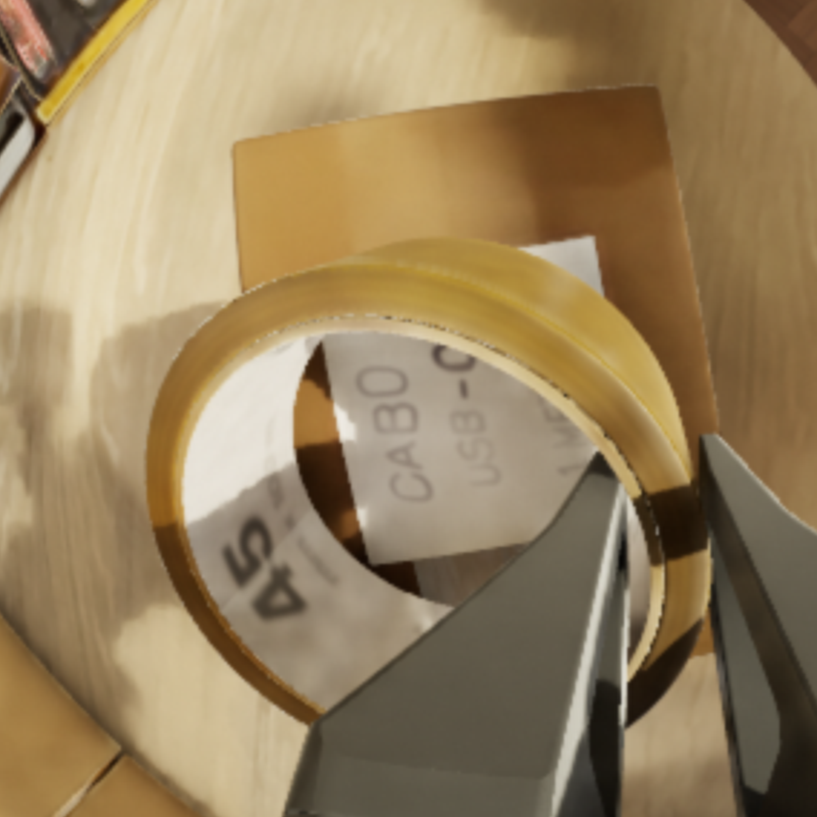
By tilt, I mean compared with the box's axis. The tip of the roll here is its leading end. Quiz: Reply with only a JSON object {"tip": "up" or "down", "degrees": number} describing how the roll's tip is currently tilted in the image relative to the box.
{"tip": "up", "degrees": 11}
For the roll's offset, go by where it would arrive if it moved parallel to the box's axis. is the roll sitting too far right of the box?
no
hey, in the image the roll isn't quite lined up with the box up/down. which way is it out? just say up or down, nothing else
down
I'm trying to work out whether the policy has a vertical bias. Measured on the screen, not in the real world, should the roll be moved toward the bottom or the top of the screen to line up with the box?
Top
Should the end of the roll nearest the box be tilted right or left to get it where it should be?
left
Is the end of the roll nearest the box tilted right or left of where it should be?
right
